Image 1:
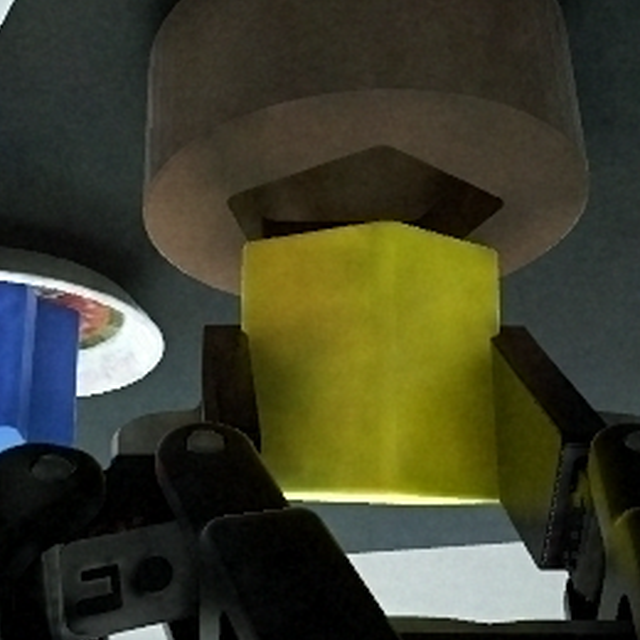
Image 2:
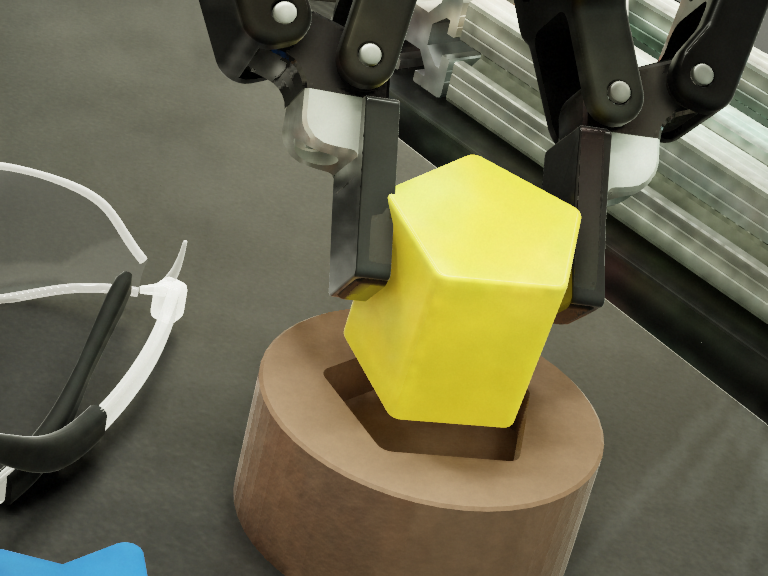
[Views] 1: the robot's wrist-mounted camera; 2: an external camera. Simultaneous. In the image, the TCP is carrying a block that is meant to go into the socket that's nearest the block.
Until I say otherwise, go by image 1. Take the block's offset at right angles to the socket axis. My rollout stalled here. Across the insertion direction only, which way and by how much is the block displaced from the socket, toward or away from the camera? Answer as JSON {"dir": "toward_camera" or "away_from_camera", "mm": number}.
{"dir": "toward_camera", "mm": 2}
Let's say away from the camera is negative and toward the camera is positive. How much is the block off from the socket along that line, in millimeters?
+2 mm
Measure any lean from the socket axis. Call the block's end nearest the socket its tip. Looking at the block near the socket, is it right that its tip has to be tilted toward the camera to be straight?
No
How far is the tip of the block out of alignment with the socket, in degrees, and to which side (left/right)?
2.8 degrees, right
